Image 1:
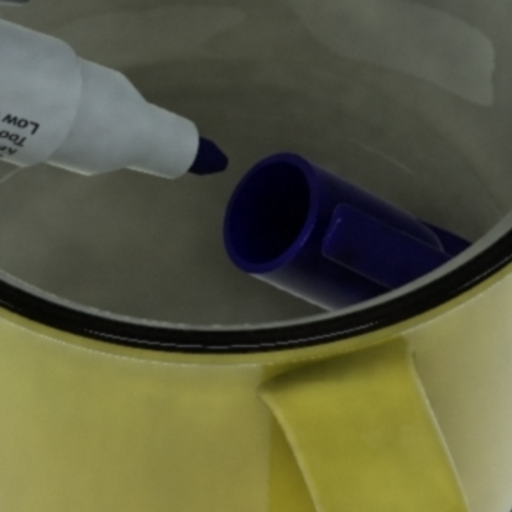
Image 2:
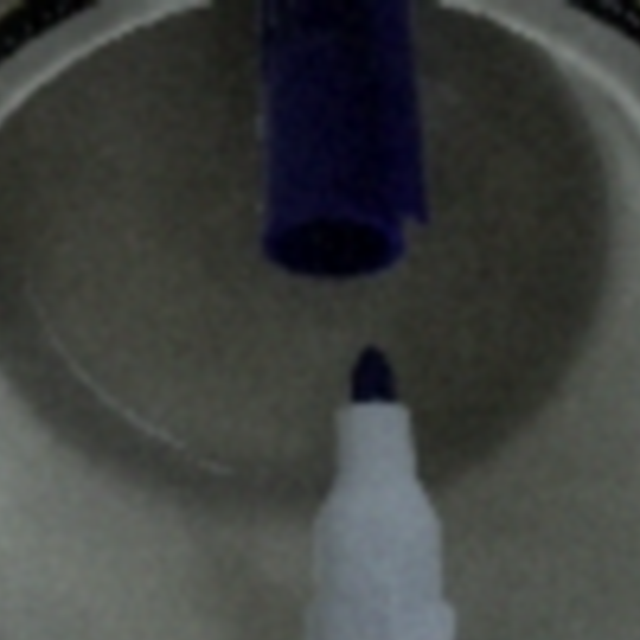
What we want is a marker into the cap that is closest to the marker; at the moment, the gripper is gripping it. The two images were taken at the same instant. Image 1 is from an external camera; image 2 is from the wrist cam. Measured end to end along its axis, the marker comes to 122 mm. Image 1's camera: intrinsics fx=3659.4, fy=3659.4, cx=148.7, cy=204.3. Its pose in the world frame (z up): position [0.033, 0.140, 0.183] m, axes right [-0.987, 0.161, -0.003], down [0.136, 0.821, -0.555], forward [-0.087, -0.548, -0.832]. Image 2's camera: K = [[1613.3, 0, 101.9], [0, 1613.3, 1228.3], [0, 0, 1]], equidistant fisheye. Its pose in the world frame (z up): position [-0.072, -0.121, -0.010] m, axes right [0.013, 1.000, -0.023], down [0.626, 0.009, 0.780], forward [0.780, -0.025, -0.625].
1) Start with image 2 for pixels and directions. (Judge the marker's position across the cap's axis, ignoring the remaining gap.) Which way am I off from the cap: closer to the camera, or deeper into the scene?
Closer to the camera.
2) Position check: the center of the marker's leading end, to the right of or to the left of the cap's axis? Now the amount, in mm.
right, 3.8 mm
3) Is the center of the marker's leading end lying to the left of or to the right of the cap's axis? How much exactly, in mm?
right, 3.8 mm
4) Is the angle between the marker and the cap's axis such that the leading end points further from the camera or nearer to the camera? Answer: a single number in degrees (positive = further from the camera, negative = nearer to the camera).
-7
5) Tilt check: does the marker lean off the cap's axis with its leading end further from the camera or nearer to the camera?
nearer
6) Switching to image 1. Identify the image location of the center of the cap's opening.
(269, 212)
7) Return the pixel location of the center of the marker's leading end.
(225, 164)
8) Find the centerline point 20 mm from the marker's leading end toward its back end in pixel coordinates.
(96, 121)
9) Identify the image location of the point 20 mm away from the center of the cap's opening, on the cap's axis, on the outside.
(157, 157)
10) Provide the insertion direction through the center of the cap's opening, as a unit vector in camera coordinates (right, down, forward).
[0.68, 0.32, 0.66]
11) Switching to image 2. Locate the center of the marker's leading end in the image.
(371, 346)
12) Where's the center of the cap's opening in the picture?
(332, 248)
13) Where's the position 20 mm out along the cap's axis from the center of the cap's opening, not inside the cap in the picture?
(335, 406)
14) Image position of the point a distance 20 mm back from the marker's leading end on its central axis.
(377, 528)
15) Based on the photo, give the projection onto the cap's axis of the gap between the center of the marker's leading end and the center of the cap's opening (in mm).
15.6 mm
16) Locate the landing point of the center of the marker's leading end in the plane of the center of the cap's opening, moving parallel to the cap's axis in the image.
(367, 221)
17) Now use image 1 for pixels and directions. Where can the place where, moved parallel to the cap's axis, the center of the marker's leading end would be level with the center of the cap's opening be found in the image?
(312, 207)
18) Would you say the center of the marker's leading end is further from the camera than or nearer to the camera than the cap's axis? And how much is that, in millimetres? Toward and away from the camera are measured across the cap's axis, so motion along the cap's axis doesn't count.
nearer, 6.4 mm
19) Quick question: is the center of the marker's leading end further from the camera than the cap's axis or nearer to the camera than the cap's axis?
nearer
